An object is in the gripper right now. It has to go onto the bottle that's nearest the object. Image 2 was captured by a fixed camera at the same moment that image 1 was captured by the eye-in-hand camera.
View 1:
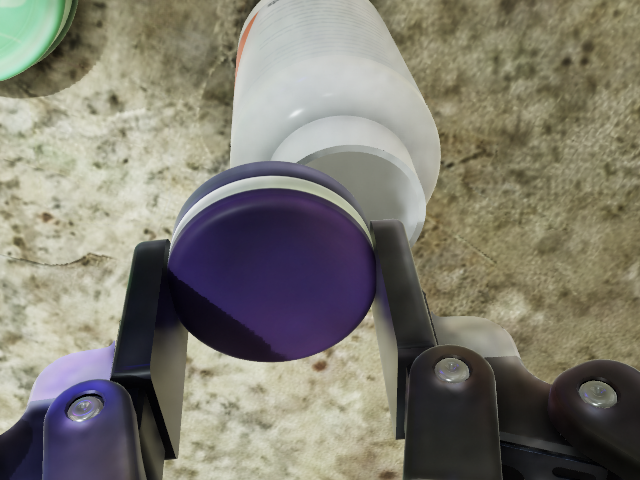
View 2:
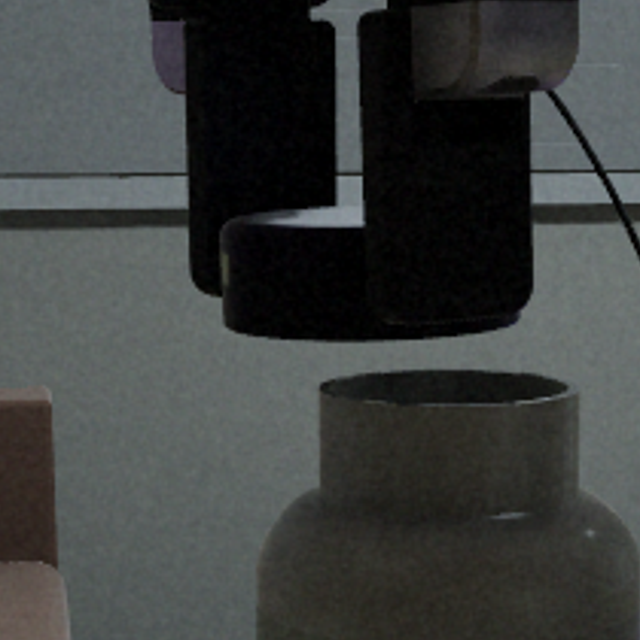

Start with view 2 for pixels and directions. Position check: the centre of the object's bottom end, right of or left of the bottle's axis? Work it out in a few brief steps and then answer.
Leading end at (372, 322), bottle at (449, 386)
Gap along the axis ≈ 7.0 mm
Pushed straight on, it lands at (372, 373)
Its miss has a component of 77.0 px left
Scale that way ≈ 7.53 px/mm
Offset = 77.0 / 7.53 = 10.2 mm
So: Left

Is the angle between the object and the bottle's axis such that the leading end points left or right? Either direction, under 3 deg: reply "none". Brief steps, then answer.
Leading end at (372, 322)
10 mm back along its center line: (370, 248)
If it were straight, that would be at (371, 248)
The difference has a component of 1.4 px left
At about 7.46 px/mm, that's 1.4 / 7.46 = 0.2 mm
Its back end leans asin(0.2 / 10) = 1° that way, so its leading end points right
So: none

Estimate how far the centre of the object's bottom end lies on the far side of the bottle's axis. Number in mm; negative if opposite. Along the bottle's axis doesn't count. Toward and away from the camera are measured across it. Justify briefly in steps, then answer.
View 2: leading end at (372, 322), bottle at (449, 386)
View 1: leading end at (272, 246), bottle at (346, 217)
Let g be the gap along the axis, d the offset away from view 2's camera, and s the offset to the right in view 2
s ≈ -10.2 mm
In view 2 it looks 8.6 mm out along the axis: 0.99 g + 0.14 d = 8.6
In view 1 it looks -16.0 mm across the axis (right is positive): -0.72 d + 0.69 s = -16.0
Solving: g = 6.9 mm, d = 12.4 mm
So: 12.4
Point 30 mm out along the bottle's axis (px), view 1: (364, 307)
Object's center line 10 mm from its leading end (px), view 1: (273, 276)
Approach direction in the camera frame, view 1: [-0.08, -0.56, 0.83]
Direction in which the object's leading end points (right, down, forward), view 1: [-0.07, -0.58, 0.81]
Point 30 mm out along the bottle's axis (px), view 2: (450, 153)
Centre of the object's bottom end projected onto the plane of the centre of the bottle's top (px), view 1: (271, 227)

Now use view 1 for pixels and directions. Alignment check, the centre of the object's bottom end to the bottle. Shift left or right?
Right

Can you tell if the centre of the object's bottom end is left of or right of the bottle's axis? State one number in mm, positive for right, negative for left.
-16.1
